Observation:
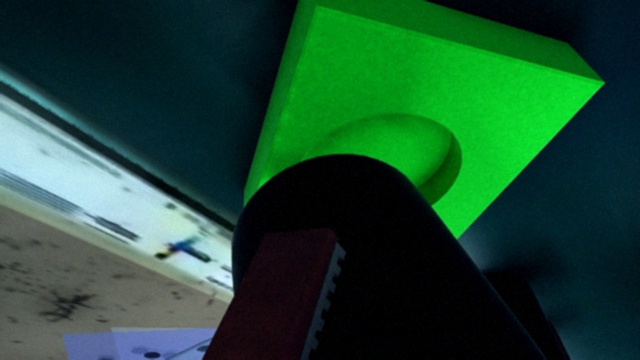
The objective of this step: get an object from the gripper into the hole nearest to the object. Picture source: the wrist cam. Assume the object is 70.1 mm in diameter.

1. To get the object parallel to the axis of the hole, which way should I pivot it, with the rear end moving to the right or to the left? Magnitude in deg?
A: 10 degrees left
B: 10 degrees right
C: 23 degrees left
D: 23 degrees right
A
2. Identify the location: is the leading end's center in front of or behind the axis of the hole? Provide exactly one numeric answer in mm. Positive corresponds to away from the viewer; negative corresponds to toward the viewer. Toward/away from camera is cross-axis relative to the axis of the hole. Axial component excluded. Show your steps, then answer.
Leading end at [328, 232], hole at [378, 178]
Gap along the axis ≈ 29.8 mm
Pushed straight in, it lands at [319, 172]
Its miss has a component of 17.8 px toward the viewer
Scale that way ≈ 1.58 px/mm
Offset = 17.8 / 1.58 = 11.3 mm
Final answer: -11.3
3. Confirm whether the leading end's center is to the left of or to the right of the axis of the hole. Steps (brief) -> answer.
Leading end at [328, 232], hole at [378, 178]
Gap along the axis ≈ 29.8 mm
Pushed straight in, it lands at [319, 172]
Its miss has a component of 56.3 px to the left
Scale that way ≈ 2.4 px/mm
Offset = 56.3 / 2.4 = 23.5 mm
Final answer: left
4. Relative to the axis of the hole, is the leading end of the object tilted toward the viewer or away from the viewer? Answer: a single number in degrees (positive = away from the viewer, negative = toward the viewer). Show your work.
If it were straight, the object would be seen about 56° from end-on
It's seen about 43° from end-on
Its rear end leans 56 - 43 = 13° toward the viewer, so its leading end points away from the viewer
Final answer: 13
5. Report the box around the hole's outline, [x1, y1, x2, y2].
[295, 113, 461, 227]
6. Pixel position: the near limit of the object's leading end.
[303, 157]
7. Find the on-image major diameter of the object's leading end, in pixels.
186
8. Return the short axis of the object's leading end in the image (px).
139
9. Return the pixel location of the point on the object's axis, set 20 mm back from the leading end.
[343, 272]
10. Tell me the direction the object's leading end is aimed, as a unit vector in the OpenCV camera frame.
[-0.23, -0.53, 0.81]
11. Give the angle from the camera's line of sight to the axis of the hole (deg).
50
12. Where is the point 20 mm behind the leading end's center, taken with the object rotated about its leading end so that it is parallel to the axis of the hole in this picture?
[335, 282]
